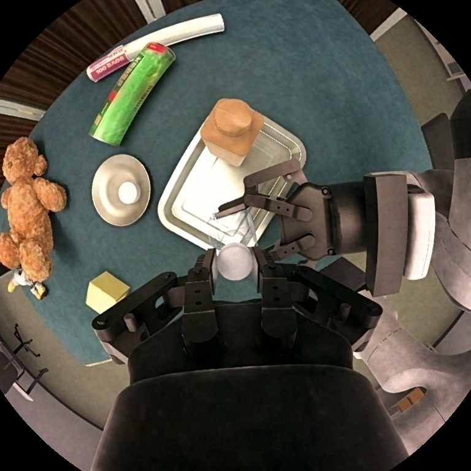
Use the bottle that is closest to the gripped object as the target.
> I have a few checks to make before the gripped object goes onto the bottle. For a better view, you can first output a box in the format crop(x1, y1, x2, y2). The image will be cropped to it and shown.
crop(180, 200, 280, 300)
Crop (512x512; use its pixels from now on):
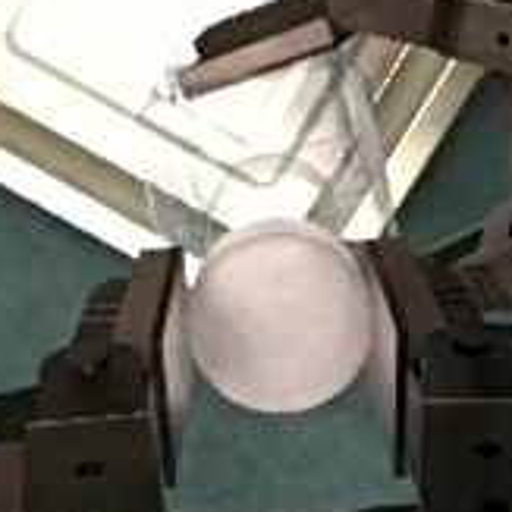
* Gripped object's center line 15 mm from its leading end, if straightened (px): [281, 338]
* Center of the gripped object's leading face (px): [278, 302]
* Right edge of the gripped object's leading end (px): [365, 293]
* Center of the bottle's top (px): [272, 211]
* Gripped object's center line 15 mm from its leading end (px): [280, 325]
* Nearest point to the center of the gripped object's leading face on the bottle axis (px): [276, 256]
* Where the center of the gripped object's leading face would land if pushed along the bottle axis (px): [273, 252]
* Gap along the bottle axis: 25.7 mm
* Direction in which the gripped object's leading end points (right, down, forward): [-0.03, -0.12, 0.99]

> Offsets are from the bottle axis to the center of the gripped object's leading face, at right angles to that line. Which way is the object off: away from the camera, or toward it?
away

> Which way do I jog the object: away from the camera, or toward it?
toward

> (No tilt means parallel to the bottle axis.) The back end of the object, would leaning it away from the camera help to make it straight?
Yes
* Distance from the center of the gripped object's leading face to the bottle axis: 8.2 mm
